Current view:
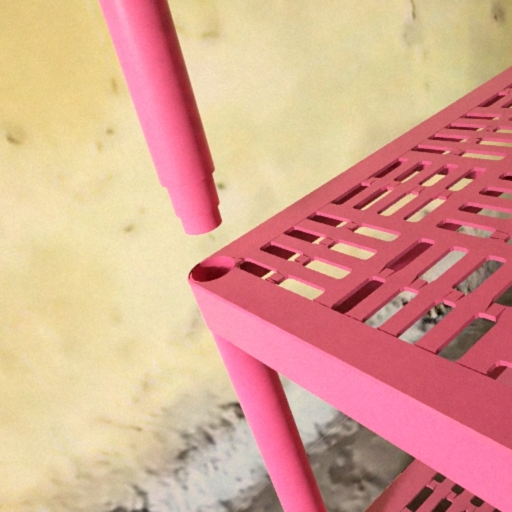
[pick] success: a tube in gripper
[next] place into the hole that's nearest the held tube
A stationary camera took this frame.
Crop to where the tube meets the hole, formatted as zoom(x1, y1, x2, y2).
zoom(90, 70, 340, 320)
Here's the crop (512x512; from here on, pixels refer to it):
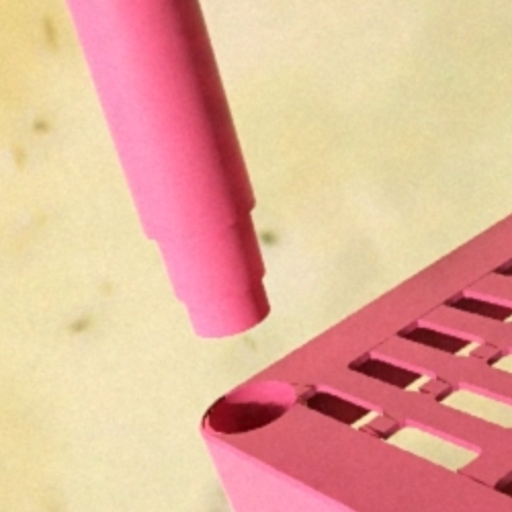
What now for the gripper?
Swing the tube's rear end 3 deg left, pivoting on its lower end. Shift the tube 2.8 mm left. Then guide it straight in.
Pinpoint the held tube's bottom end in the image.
(231,318)
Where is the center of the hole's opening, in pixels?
(252,407)
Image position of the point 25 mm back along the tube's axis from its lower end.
(199,214)
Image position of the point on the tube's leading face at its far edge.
(225,303)
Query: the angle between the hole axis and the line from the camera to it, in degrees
62
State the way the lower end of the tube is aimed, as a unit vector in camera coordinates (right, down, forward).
[0.23, 0.85, 0.47]
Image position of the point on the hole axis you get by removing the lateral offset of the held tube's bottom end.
(219,322)
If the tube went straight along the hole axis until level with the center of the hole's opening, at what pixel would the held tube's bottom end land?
(263,403)
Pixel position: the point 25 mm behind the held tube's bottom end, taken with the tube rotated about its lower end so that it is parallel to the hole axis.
(192,216)
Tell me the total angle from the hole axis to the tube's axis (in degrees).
3
